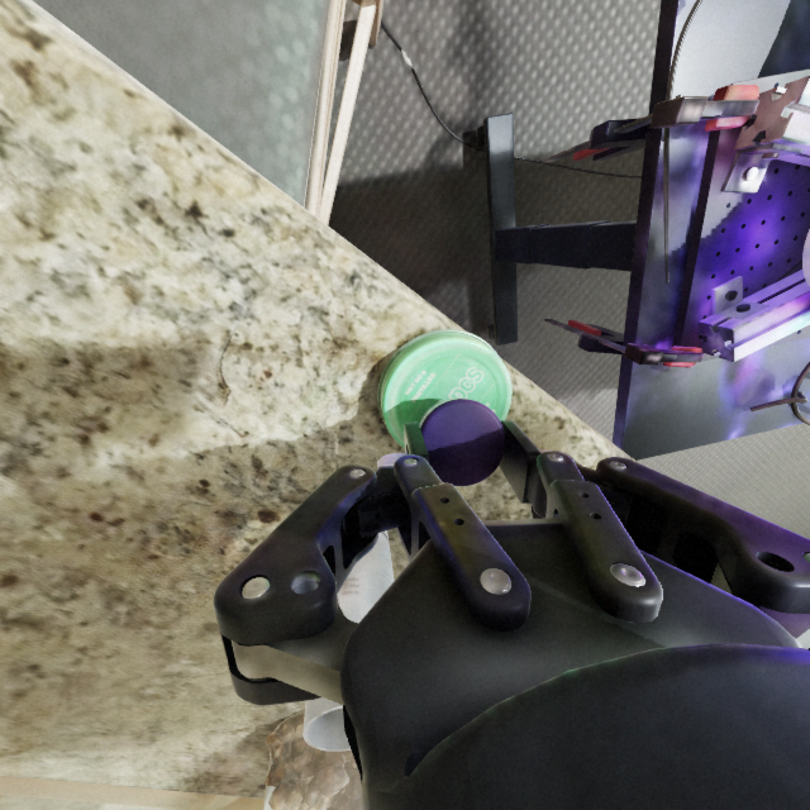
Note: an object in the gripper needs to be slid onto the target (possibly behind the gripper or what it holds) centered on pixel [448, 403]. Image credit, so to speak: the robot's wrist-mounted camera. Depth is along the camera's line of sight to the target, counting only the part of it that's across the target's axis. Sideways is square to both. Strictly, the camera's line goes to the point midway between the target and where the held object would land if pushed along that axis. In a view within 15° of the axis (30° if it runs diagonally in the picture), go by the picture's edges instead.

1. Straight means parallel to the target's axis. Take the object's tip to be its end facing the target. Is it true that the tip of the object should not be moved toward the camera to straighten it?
No
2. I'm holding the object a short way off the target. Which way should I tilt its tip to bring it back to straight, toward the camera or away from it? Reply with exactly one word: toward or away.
toward
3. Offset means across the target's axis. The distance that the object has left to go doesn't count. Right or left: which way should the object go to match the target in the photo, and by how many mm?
Right, 5.4 mm
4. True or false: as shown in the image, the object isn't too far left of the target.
False
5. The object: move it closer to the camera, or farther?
Closer
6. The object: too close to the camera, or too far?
Too far
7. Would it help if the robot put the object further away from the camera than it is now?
No
